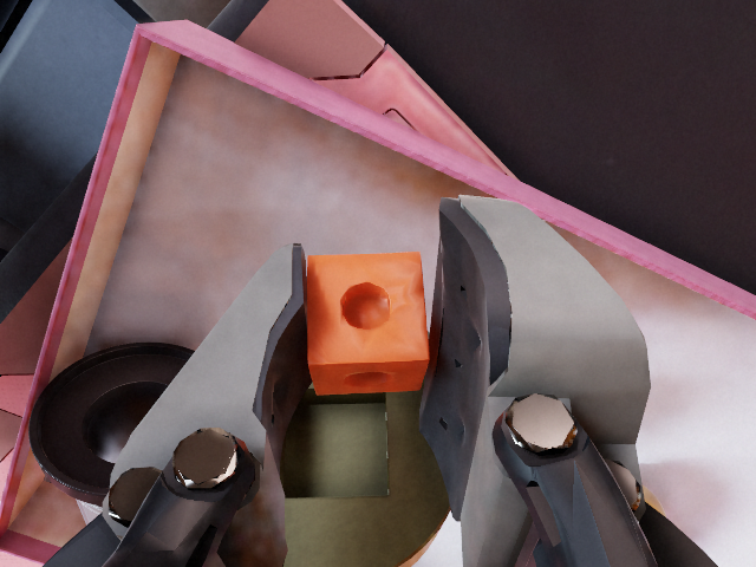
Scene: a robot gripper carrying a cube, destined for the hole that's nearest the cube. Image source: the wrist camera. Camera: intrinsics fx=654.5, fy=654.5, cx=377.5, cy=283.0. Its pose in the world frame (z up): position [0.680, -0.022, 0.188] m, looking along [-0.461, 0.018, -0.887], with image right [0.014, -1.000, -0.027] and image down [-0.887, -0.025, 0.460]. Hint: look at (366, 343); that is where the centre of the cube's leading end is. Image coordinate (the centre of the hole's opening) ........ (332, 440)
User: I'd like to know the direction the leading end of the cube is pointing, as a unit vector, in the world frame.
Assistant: [-0.78, 0.03, -0.63]

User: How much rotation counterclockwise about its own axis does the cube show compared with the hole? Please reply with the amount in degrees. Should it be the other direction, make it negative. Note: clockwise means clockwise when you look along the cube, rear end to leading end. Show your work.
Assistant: Across its leading end, its midline runs from (315, 345) to (416, 341)
Matched to the hole, that would run from (315, 344) to (416, 342)
So it's rolled about 2° counterclockwise
Final answer: 2

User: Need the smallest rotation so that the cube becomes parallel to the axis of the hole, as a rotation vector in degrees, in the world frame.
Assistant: [-1, 4, 1]

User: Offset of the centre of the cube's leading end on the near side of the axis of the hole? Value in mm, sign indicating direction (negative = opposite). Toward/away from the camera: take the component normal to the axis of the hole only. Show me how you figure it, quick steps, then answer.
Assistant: Leading end at (366, 343), hole at (332, 440)
Gap along the axis ≈ 21.6 mm
Pushed straight in, it lands at (368, 381)
Its miss has a component of 53.3 px to the far side
Scale that way ≈ 4.44 px/mm
Offset = 53.3 / 4.44 = 12.0 mm
Final answer: -12.0

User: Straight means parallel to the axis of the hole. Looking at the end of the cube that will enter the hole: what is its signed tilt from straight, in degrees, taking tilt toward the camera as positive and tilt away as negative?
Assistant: -5°

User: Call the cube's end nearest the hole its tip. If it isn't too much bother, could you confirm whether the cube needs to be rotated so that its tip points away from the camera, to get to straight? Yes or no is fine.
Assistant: No

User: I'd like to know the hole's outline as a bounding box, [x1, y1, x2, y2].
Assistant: [275, 386, 389, 498]

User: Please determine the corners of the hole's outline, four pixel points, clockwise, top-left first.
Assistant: (280, 389), (385, 386), (389, 495), (275, 498)

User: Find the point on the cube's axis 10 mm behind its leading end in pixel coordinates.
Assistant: (366, 325)

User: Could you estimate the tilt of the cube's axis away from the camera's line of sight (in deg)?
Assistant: 19

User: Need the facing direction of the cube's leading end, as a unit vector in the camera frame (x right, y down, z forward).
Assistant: [-0.02, 0.40, 0.92]

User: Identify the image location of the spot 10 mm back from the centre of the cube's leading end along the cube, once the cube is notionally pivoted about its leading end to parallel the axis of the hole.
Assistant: (365, 322)

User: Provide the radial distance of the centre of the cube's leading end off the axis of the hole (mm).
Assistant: 15.2
